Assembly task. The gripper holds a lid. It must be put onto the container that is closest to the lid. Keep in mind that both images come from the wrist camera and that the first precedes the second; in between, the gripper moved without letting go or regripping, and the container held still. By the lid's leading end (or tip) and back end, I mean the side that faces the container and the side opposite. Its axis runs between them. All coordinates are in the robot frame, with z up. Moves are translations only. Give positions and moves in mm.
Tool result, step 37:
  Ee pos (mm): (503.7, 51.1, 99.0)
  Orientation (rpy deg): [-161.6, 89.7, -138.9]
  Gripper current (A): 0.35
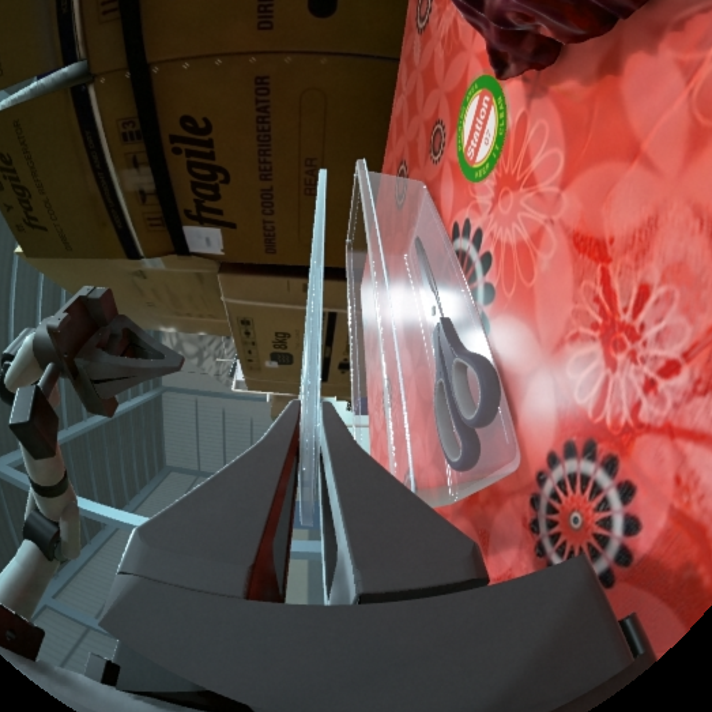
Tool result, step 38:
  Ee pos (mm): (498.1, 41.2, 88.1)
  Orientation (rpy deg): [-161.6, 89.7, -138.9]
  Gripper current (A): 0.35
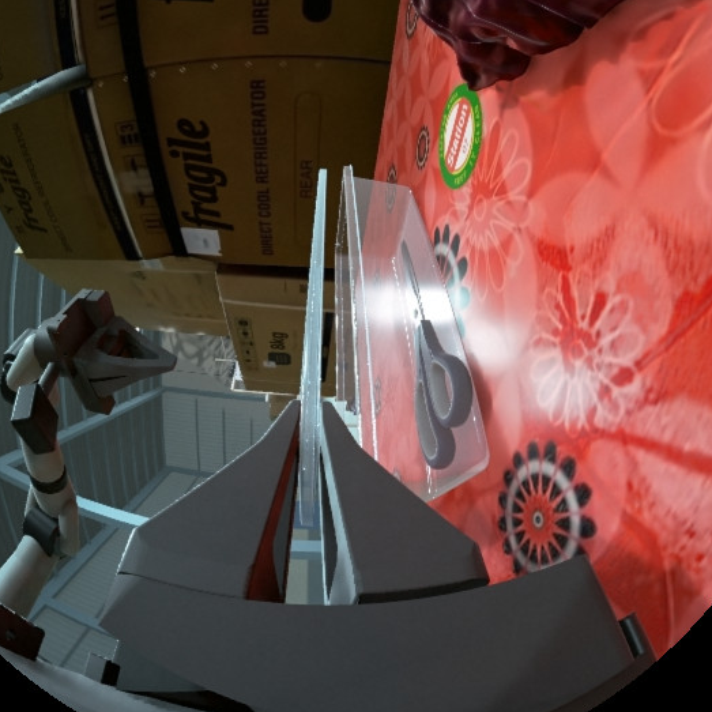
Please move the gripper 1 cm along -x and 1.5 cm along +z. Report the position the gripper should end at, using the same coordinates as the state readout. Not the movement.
(488.1, 41.2, 103.1)
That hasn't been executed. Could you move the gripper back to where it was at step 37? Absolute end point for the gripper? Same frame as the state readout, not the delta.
(503.7, 51.1, 99.0)
